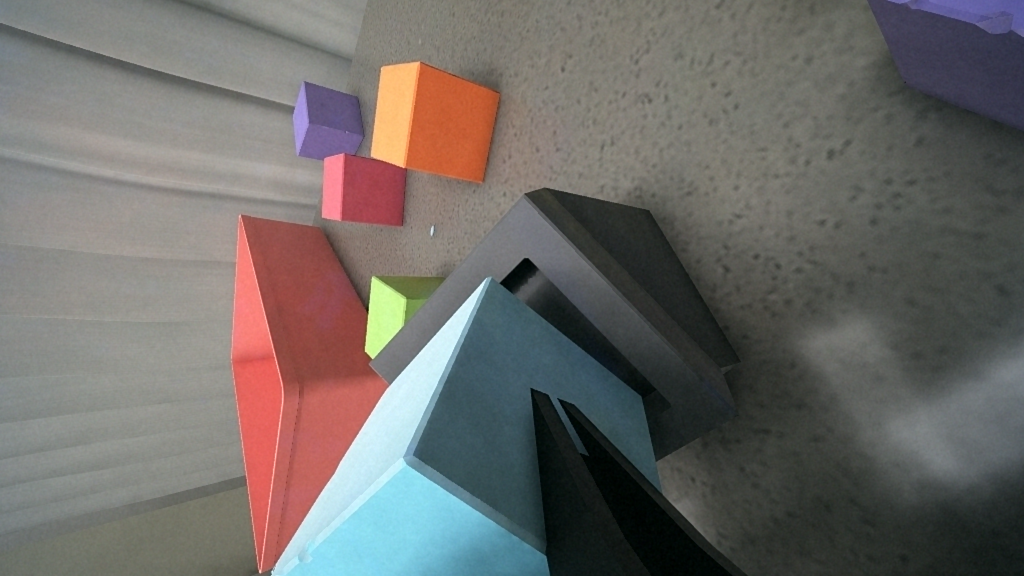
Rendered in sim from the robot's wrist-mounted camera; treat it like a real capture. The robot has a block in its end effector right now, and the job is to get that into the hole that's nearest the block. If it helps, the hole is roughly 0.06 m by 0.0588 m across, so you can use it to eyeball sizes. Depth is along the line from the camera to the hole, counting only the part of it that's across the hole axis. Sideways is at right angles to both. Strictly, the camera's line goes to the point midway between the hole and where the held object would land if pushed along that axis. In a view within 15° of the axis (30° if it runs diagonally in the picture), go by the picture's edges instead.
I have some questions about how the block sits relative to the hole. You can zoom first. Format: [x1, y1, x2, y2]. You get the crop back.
[280, 46, 810, 576]
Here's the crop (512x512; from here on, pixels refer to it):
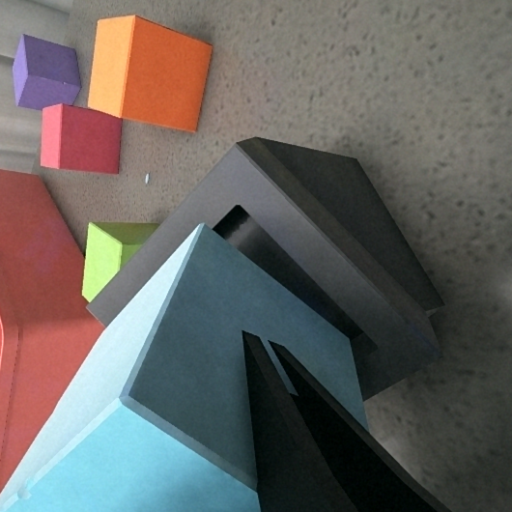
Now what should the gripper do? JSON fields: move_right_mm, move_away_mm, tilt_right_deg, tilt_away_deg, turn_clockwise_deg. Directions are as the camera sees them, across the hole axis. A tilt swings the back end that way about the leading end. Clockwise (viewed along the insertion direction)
{"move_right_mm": 5.2, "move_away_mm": -0.4, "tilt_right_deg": -11, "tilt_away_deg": -4, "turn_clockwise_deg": 2}
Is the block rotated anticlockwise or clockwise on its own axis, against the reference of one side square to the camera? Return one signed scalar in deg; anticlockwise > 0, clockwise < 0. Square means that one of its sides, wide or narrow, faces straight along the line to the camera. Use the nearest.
-29
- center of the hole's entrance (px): (241, 328)
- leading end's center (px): (219, 335)
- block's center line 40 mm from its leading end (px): (192, 459)
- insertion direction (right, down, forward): [0.29, -0.29, 0.91]
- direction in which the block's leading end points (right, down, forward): [0.14, -0.44, 0.89]
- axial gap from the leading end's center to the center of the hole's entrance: 0.008 m
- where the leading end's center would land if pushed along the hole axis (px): (227, 321)
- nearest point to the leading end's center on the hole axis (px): (235, 342)
